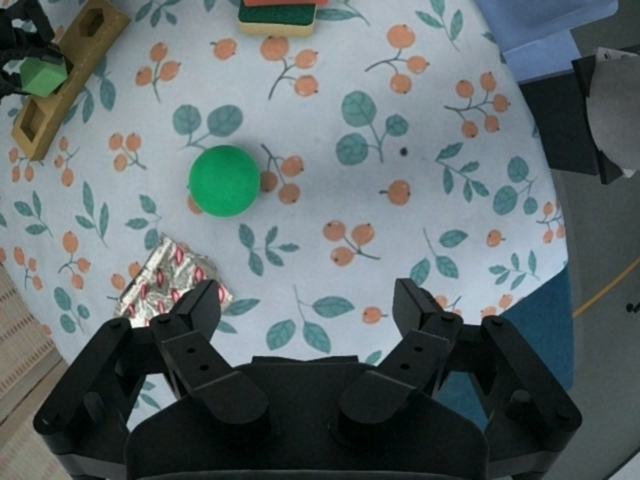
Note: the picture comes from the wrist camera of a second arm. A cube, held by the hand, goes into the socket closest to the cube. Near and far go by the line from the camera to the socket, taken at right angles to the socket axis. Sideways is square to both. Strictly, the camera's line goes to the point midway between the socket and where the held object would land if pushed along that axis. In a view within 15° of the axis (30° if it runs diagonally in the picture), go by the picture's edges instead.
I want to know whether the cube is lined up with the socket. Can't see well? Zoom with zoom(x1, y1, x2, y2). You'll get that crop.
zoom(10, 10, 120, 120)
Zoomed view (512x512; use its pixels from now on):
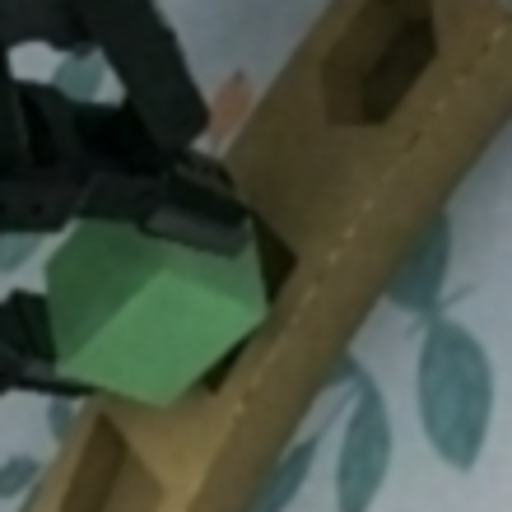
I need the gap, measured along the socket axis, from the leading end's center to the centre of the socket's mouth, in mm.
4.7
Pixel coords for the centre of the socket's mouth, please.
(221, 289)
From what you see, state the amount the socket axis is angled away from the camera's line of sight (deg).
48
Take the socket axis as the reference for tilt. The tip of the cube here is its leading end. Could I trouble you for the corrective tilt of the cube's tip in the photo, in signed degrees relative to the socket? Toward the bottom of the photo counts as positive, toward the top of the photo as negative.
-8°
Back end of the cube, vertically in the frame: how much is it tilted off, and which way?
8°, up
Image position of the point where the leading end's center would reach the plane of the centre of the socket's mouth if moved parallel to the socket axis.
(217, 307)
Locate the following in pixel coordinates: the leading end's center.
(205, 304)
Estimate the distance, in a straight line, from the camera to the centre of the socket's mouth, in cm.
40.2 cm
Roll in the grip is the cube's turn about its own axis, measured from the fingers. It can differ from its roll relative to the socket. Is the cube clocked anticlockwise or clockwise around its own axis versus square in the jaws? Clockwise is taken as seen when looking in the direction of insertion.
Clockwise
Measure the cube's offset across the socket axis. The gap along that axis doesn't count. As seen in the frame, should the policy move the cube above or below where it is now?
Above
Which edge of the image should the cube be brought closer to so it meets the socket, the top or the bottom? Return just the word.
top
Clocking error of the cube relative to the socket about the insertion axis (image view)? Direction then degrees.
CW 21 deg
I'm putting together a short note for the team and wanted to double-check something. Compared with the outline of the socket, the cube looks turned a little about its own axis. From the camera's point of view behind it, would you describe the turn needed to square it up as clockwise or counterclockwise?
Counterclockwise
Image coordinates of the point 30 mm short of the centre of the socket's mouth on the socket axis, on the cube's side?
(137, 270)
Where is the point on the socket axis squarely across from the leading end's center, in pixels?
(208, 286)
